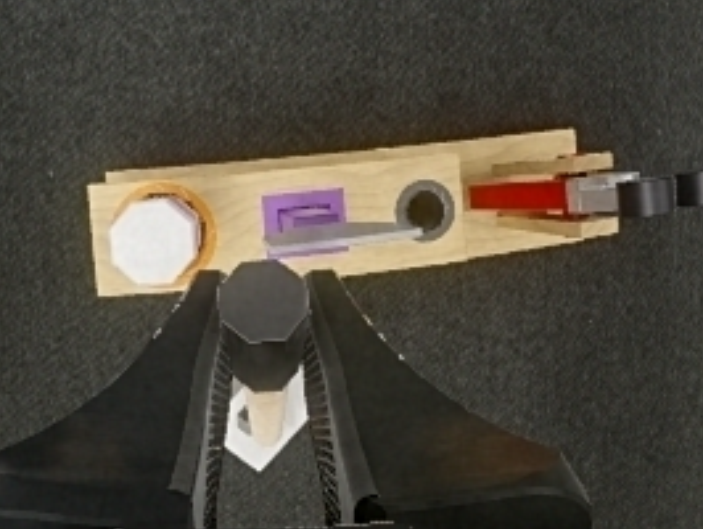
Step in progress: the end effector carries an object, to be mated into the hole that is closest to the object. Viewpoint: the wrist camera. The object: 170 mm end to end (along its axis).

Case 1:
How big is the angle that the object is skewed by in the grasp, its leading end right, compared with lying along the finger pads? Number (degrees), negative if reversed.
0
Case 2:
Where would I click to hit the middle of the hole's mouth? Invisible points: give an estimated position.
[253, 419]
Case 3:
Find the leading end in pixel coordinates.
[267, 433]
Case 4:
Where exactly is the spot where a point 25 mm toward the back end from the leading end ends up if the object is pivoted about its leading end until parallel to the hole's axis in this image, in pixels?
[271, 458]
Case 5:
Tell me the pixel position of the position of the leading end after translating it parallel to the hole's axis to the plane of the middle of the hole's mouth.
[265, 426]
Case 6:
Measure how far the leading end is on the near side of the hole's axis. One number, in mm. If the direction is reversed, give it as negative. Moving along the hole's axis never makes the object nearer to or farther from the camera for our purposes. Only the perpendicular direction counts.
-4
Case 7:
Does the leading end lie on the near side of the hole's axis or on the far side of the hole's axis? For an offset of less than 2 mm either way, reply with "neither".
far side
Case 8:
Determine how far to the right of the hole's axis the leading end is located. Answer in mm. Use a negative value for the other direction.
4
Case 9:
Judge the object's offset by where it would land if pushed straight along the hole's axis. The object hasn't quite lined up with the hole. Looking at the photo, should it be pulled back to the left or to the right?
It should be pulled back to the left.
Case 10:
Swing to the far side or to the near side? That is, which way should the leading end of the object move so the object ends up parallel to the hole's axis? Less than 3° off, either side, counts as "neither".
near side
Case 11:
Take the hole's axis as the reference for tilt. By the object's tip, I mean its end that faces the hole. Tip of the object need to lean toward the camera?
Yes
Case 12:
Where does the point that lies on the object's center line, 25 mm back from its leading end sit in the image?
[266, 425]
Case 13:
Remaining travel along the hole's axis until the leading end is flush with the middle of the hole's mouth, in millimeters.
Hard to tell from this far: probably 0 to 20 mm. A closer look would settle it.
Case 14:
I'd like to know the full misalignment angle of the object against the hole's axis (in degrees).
26°
